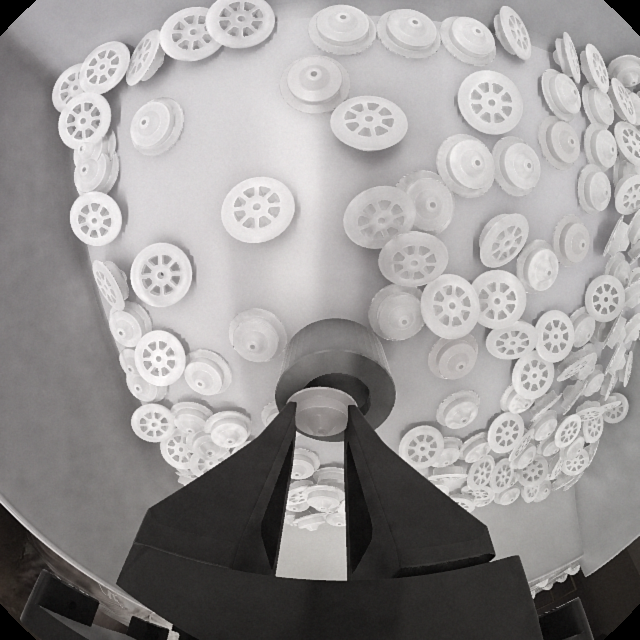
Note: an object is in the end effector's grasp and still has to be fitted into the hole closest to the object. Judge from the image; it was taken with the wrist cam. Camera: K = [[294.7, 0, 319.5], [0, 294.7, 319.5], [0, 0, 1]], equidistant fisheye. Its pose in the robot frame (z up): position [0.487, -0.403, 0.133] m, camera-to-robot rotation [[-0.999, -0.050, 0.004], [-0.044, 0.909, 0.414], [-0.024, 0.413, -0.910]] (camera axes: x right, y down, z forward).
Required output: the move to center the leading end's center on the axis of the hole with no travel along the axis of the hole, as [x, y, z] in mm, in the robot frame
[-5.6, 0.1, 0.0]
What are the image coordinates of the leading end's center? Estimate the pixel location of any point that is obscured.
x=321, y=407
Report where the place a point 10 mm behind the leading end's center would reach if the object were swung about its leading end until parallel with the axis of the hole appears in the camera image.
x=321, y=425
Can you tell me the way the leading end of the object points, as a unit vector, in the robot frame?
[0.00, -0.21, -0.98]
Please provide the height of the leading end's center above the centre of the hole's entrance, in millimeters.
3.8 mm
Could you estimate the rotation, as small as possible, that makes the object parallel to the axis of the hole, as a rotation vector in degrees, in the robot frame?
[12, 0, 0]
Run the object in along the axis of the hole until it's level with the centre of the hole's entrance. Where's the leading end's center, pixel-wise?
x=322, y=401
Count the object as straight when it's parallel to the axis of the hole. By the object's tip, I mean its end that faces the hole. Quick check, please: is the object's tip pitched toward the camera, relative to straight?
Yes
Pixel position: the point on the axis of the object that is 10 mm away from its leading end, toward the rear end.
x=320, y=428
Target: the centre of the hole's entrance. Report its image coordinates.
x=335, y=402
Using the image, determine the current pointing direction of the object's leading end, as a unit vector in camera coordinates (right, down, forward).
[0.04, -0.60, 0.80]
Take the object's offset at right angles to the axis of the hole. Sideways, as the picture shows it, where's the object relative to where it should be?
Too far left
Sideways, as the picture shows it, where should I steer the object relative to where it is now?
Further right
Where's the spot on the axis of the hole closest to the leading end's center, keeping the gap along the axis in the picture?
x=335, y=408
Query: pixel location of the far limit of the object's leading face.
x=322, y=426
